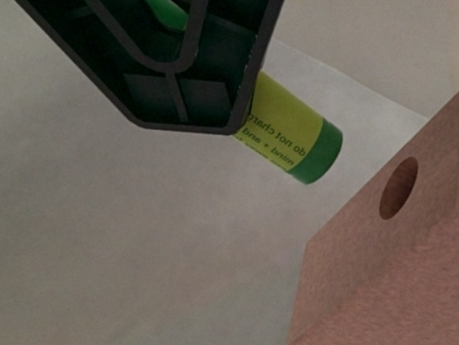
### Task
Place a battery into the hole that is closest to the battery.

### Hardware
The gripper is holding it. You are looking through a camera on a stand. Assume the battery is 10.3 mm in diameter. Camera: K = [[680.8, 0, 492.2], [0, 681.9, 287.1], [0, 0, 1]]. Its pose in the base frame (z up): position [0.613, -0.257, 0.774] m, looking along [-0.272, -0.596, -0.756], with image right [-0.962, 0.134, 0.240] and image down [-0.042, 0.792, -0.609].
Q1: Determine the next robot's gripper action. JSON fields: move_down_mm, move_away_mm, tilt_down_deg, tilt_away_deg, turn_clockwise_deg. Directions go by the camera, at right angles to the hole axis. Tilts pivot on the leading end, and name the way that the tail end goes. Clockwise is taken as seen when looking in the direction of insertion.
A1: {"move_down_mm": -1.4, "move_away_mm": -1.1, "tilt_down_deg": 8, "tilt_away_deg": 6, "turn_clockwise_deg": 0}
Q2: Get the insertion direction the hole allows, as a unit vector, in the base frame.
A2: [-0.90, 0.07, -0.44]
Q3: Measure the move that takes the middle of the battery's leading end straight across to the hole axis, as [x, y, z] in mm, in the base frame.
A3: [-0.8, 0.0, 1.6]
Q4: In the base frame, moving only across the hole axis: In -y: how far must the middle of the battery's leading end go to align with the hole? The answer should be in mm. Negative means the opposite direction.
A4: 0.0
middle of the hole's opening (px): (398, 188)
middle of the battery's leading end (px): (328, 162)
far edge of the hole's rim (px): (387, 182)
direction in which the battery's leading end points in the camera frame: [0.64, 0.45, 0.62]
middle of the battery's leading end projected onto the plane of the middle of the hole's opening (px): (392, 194)
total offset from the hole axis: 1.8 mm
